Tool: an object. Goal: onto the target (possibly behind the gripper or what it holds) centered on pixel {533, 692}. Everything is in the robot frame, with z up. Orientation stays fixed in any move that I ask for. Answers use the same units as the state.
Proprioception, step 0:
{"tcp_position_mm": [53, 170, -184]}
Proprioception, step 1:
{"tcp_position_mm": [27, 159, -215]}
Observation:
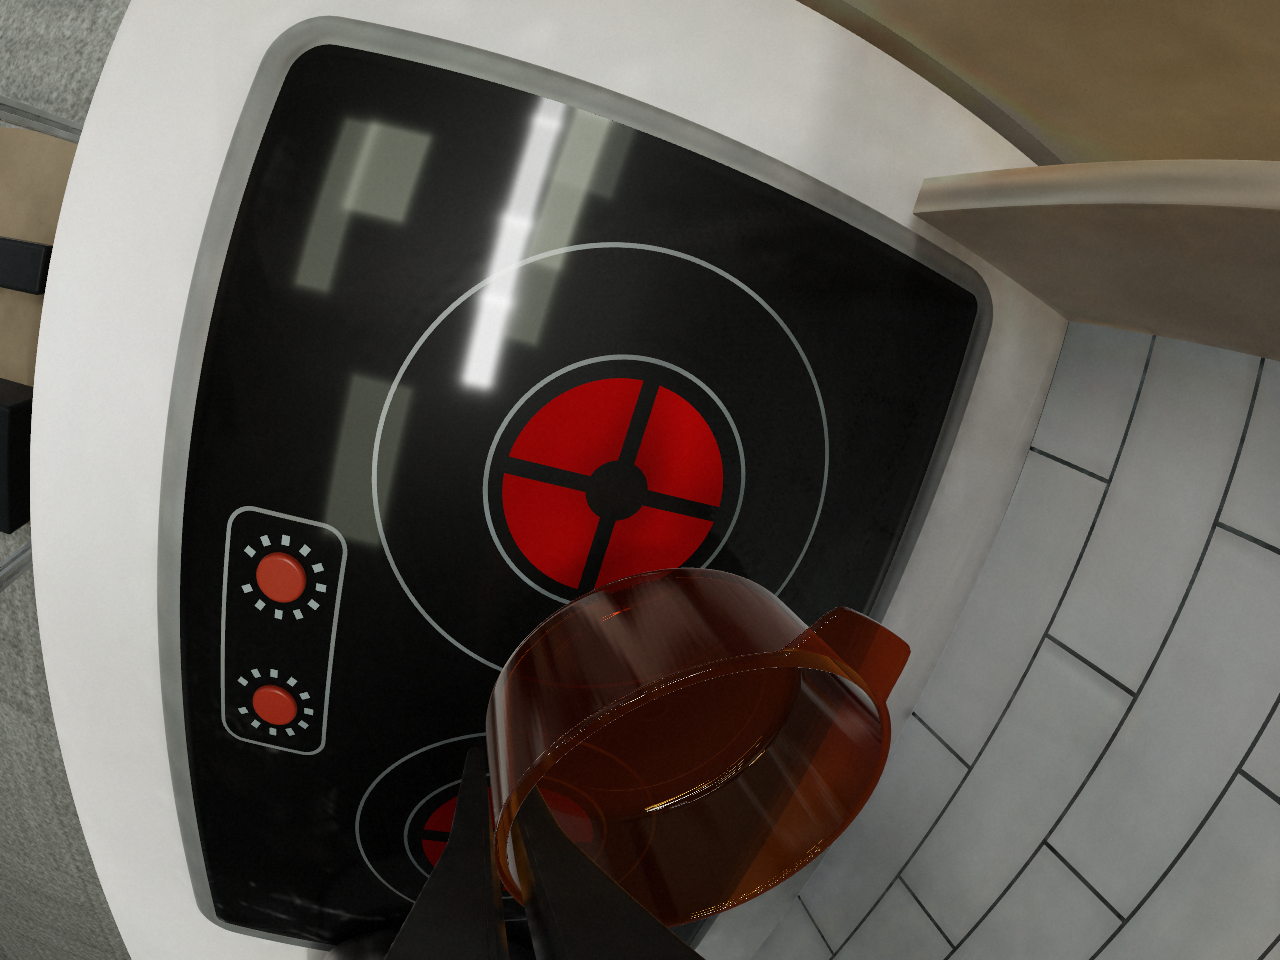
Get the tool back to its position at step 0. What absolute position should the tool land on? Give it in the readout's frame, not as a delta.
[53, 170, -184]

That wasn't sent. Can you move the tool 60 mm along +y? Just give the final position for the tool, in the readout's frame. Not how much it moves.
[27, 219, -215]
